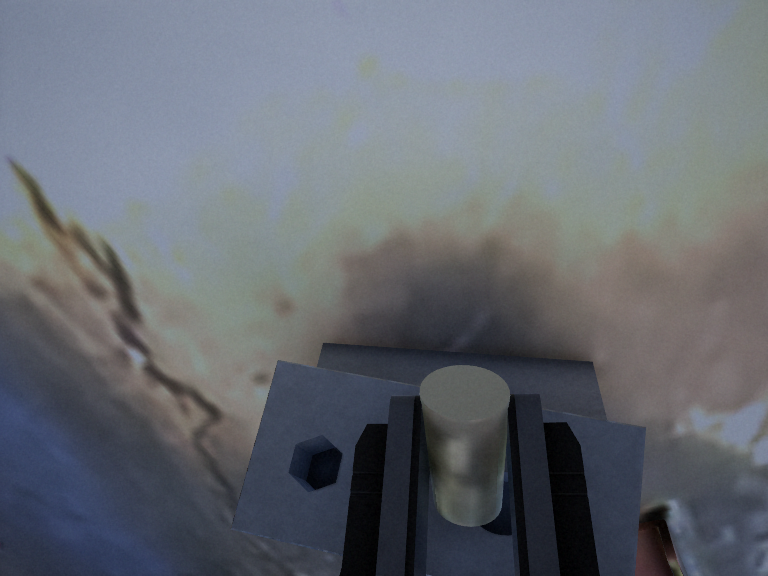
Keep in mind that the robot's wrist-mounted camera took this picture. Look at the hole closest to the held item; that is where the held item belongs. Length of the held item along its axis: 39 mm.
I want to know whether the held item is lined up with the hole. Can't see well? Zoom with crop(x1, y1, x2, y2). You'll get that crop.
crop(310, 246, 640, 576)
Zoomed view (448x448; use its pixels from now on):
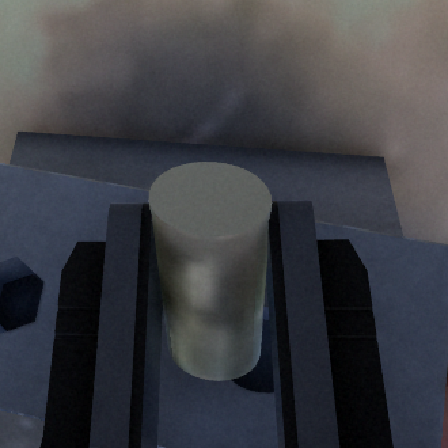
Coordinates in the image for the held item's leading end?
(213, 347)
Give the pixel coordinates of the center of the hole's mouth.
(262, 348)
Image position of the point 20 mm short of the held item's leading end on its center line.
(212, 276)
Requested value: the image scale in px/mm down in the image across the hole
5.0
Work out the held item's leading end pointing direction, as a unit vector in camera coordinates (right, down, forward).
[0.09, 0.77, 0.63]
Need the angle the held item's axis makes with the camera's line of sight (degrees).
33
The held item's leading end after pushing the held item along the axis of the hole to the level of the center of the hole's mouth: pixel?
(215, 361)
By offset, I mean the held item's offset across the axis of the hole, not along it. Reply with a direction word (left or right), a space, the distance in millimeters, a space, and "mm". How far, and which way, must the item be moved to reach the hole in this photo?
right 10 mm
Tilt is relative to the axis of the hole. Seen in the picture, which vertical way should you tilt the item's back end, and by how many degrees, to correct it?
Down, 28°
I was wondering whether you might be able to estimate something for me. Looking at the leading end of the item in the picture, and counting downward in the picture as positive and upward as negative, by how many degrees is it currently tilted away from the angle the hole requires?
+28°
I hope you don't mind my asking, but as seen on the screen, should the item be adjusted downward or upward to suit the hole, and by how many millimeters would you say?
Upward, 2 mm
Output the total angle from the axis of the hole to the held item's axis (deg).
28
